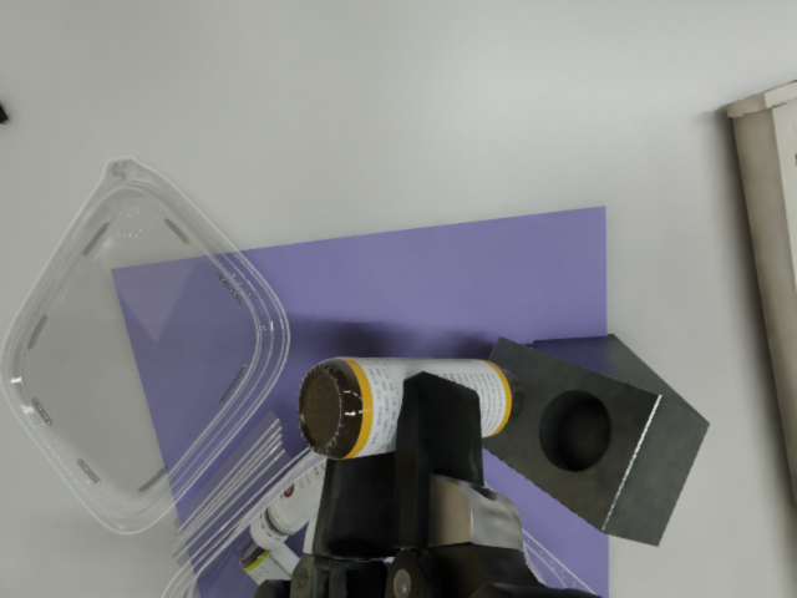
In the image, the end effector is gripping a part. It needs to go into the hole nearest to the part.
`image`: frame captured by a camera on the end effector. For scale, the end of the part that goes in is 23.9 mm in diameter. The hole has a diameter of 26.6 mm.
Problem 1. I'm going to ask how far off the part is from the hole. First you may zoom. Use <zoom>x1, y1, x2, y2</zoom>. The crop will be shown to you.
<zoom>220, 150, 660, 590</zoom>
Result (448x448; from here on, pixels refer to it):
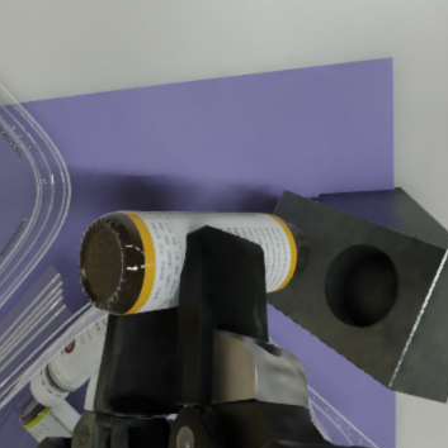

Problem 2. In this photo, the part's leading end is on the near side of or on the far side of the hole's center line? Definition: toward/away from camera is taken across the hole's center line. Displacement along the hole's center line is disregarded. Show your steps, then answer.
Leading end at (285, 250), hole at (358, 284)
Gap along the axis ≈ 21.3 mm
Pushed straight in, it lands at (326, 267)
Its miss has a component of 36.4 px to the far side
Scale that way ≈ 2.55 px/mm
Offset = 36.4 / 2.55 = 14.3 mm
Final answer: far side

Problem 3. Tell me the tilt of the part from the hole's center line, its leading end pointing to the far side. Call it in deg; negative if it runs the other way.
10

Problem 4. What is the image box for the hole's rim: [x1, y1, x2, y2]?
[324, 244, 398, 327]

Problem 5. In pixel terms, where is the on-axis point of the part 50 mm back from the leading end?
(167, 258)

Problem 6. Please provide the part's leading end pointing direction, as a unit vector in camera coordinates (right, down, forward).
[0.76, 0.10, 0.65]
